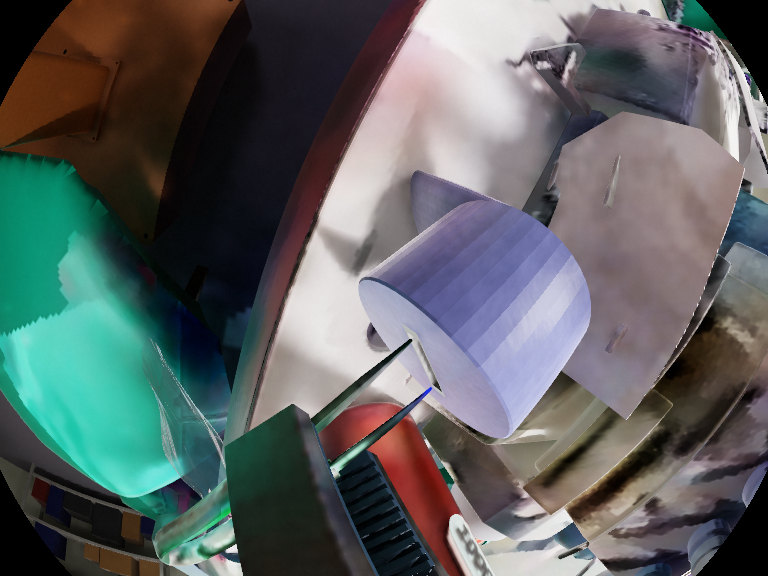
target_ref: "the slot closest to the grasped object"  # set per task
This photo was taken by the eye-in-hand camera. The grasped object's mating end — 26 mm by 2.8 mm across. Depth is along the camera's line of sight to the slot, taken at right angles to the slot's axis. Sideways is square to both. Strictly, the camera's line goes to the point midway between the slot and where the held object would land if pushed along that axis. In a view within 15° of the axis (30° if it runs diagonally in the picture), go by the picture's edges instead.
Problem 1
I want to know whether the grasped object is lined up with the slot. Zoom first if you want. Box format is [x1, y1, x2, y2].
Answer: [200, 226, 550, 576]
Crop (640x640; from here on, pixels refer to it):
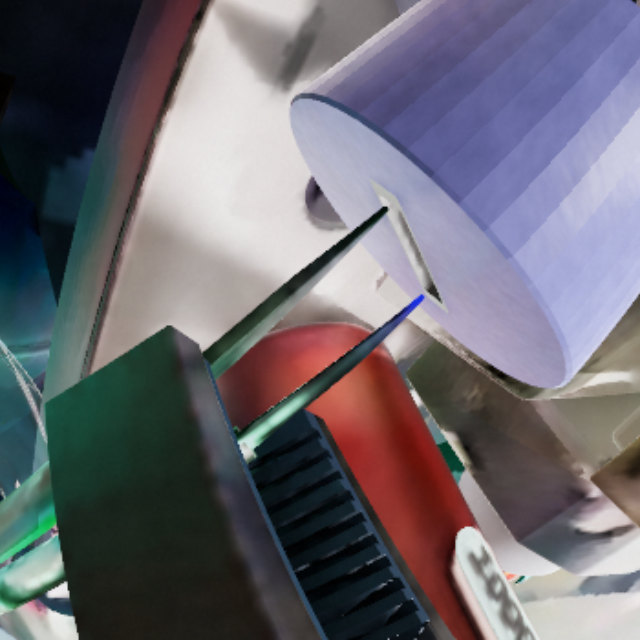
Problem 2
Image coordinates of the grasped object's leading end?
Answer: (410, 253)
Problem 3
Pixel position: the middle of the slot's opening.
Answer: (414, 255)
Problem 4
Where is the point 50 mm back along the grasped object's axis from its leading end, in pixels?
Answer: (164, 458)
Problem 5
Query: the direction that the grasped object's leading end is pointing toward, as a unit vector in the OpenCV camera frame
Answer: [0.75, -0.61, 0.27]
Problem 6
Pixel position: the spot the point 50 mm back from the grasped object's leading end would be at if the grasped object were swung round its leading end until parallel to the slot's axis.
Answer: (161, 458)
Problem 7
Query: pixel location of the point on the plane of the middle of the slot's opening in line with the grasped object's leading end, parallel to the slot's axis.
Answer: (416, 248)
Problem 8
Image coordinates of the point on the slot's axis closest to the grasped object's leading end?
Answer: (408, 260)
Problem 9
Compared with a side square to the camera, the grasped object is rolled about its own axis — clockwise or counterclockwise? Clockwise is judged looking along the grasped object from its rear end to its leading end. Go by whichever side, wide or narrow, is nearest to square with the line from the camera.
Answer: Counterclockwise
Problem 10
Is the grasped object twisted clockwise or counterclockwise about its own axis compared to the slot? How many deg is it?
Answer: Clockwise, 2 degrees
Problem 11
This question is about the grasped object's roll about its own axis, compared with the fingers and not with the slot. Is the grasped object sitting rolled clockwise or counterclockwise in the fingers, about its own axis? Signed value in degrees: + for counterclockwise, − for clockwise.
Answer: -1
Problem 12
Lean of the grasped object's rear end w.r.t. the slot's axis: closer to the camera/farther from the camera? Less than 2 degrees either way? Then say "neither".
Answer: neither
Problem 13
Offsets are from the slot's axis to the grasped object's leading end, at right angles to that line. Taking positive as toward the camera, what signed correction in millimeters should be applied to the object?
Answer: -4.6 mm
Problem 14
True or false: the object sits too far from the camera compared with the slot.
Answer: False
